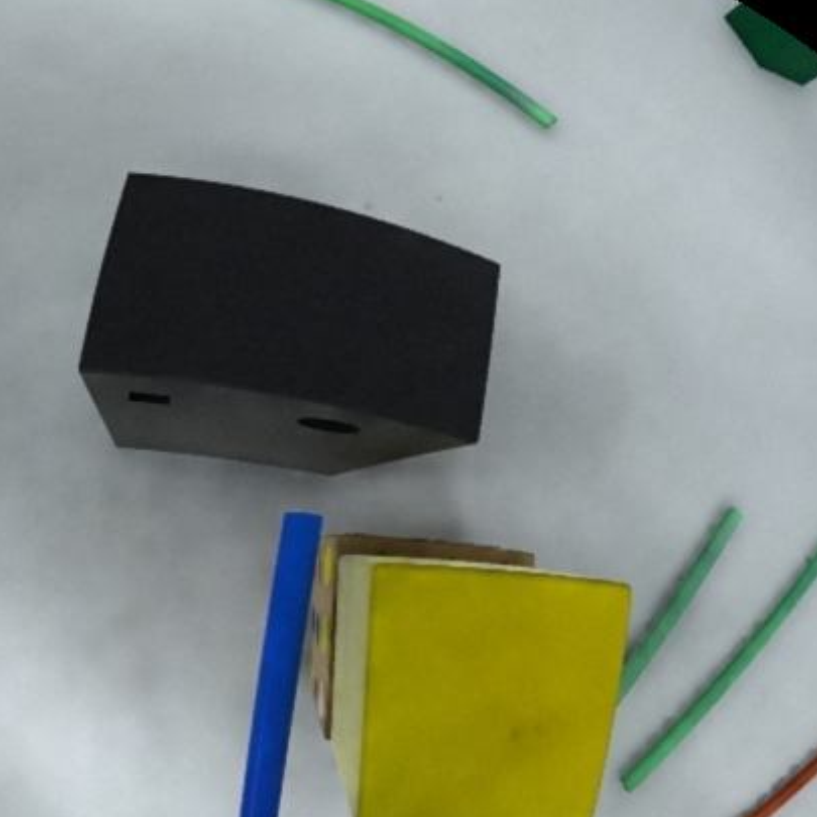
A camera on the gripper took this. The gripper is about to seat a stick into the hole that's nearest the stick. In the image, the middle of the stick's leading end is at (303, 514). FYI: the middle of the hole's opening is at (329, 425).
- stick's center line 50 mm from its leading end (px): (269, 760)
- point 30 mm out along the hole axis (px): (306, 573)
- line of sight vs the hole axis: 78 degrees
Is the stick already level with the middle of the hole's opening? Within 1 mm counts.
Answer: no
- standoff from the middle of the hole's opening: 18 mm
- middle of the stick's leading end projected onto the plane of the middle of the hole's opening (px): (317, 426)
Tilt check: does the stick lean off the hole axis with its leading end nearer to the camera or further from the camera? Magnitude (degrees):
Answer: further, 8 degrees
